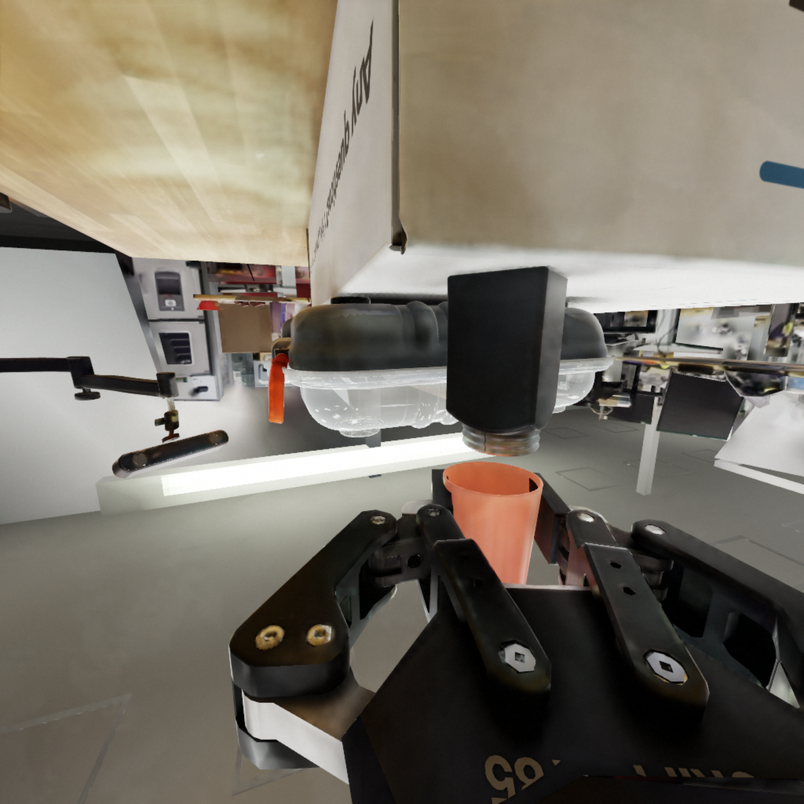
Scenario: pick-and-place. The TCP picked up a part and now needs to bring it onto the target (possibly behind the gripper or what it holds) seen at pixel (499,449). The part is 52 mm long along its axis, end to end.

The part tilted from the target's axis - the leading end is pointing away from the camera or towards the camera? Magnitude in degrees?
Away, 4 degrees
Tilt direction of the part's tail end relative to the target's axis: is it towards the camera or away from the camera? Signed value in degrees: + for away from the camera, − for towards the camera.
-4
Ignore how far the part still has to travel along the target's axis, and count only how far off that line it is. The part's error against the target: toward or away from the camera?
Toward
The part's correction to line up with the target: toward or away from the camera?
Away
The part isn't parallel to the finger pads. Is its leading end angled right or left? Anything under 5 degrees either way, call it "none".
none
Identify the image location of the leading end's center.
[491, 475]
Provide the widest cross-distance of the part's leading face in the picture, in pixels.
101 px
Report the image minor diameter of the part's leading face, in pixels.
32 px
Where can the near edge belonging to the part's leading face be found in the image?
[489, 493]
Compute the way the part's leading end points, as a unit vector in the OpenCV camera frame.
[0.00, -0.99, -0.13]
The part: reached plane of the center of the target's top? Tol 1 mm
No
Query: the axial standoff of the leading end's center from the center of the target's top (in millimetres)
10.7 mm
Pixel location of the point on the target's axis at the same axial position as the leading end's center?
[498, 473]
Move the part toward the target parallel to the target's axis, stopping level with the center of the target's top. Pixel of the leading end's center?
[492, 451]
